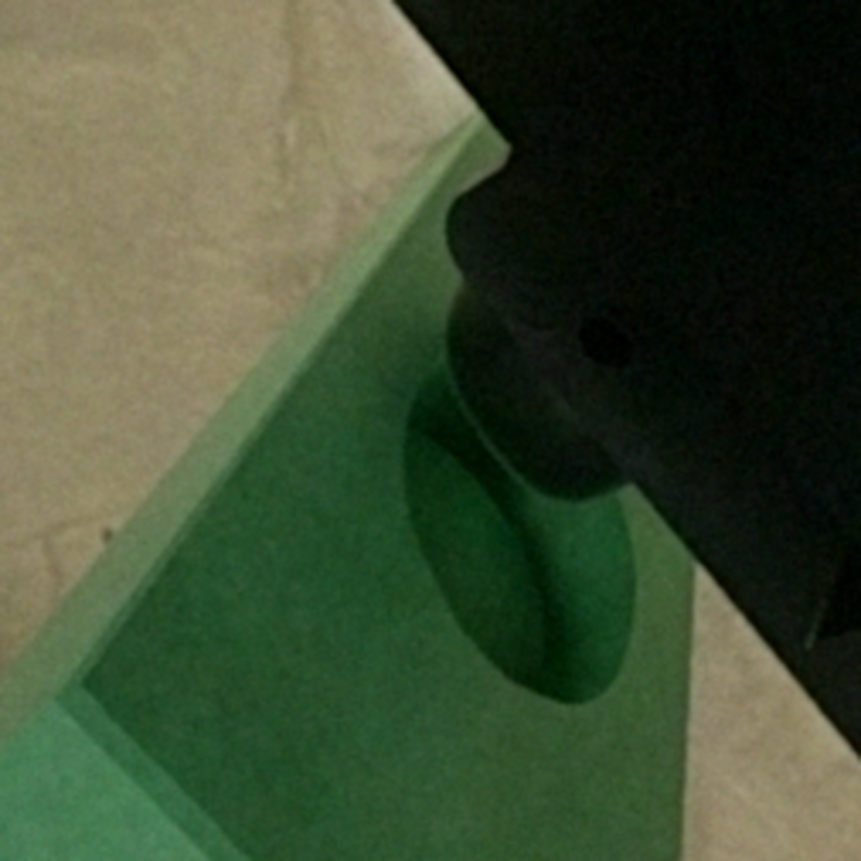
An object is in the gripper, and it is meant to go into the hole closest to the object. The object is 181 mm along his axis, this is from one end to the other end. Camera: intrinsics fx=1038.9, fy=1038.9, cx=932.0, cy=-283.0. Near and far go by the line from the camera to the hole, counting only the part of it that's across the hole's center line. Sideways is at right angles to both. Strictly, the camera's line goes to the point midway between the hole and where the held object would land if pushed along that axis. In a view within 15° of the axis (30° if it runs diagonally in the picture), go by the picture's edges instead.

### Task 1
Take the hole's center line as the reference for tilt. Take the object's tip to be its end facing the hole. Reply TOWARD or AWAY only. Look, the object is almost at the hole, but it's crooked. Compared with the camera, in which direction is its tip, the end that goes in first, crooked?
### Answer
TOWARD
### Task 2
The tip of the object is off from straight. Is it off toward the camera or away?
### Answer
toward
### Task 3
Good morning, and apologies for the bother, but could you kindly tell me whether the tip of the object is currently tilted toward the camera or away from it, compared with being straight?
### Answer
Toward
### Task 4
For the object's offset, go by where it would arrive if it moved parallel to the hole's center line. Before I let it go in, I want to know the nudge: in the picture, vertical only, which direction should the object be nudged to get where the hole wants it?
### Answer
Down
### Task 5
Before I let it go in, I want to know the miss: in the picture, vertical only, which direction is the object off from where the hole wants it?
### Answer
Up
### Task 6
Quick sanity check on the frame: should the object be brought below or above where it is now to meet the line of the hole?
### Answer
Below
